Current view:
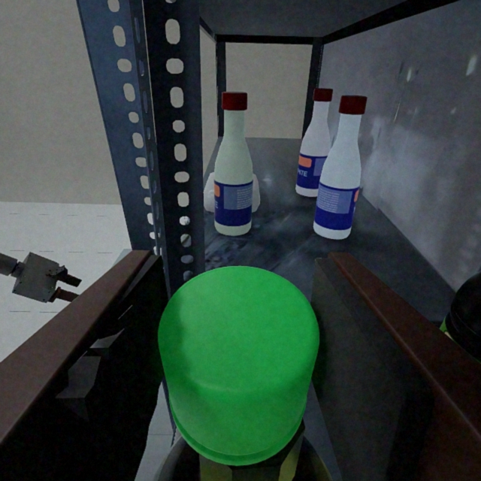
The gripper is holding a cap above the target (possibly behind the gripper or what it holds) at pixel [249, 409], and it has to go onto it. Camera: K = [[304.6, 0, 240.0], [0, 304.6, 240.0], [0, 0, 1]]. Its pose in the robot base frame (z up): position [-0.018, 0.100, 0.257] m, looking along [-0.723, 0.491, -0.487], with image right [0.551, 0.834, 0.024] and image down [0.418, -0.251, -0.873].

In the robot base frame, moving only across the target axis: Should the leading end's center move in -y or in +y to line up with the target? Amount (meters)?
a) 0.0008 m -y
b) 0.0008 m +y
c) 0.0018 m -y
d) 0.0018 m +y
b
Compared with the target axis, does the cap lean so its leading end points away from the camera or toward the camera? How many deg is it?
9 degrees away
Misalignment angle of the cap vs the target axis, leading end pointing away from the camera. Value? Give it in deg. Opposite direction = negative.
9
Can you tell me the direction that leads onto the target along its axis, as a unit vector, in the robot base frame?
[0.00, 0.00, -1.00]
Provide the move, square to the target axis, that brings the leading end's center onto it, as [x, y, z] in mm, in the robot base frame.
[3.8, 0.8, 0.0]
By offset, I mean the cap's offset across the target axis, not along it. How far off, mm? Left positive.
2.9 mm
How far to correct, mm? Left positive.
-2.9 mm
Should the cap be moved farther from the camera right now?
No
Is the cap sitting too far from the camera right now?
Yes
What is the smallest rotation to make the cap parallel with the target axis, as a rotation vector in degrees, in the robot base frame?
[-6, -7, 0]
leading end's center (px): (238, 386)
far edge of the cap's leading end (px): (241, 330)
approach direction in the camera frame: [-0.02, 0.87, 0.49]
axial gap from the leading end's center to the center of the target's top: 0.0041 m
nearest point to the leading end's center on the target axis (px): (250, 397)
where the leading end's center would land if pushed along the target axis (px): (237, 397)
